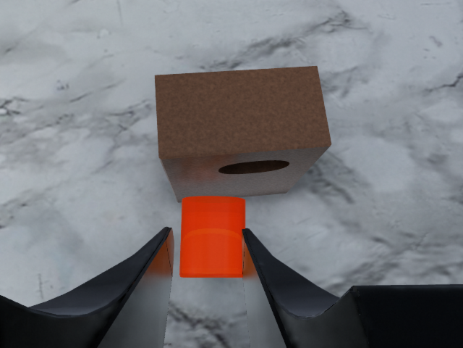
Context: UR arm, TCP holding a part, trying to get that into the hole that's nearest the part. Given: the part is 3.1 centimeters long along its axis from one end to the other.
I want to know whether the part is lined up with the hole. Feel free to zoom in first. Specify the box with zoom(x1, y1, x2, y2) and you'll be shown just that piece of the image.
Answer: zoom(50, 50, 310, 310)
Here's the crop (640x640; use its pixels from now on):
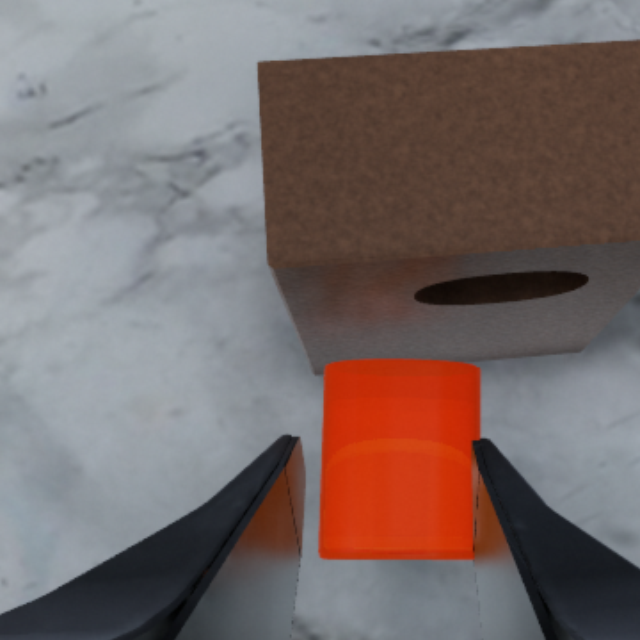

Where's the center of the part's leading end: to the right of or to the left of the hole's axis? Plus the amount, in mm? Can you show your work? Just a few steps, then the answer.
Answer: Leading end at [403, 367], hole at [501, 289]
Gap along the axis ≈ 8.5 mm
Pushed straight in, it lands at [398, 318]
Its miss has a component of 105.3 px to the left
Scale that way ≈ 6.1 px/mm
Offset = 105.3 / 6.1 = 17.3 mm
Answer: left, 17.3 mm

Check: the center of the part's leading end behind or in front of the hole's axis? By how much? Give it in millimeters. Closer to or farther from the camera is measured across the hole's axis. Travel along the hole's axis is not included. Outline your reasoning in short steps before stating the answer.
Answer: Leading end at [403, 367], hole at [501, 289]
Gap along the axis ≈ 8.5 mm
Pushed straight in, it lands at [398, 318]
Its miss has a component of 18.8 px away from the viewer
Scale that way ≈ 1.6 px/mm
Offset = 18.8 / 1.6 = 11.8 mm
Answer: behind, 11.8 mm

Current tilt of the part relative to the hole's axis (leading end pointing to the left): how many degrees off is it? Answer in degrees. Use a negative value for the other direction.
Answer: -6
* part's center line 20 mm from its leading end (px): [400, 489]
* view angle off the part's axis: 78°
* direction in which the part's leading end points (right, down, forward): [0.01, -0.96, 0.27]
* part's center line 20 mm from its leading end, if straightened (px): [414, 488]
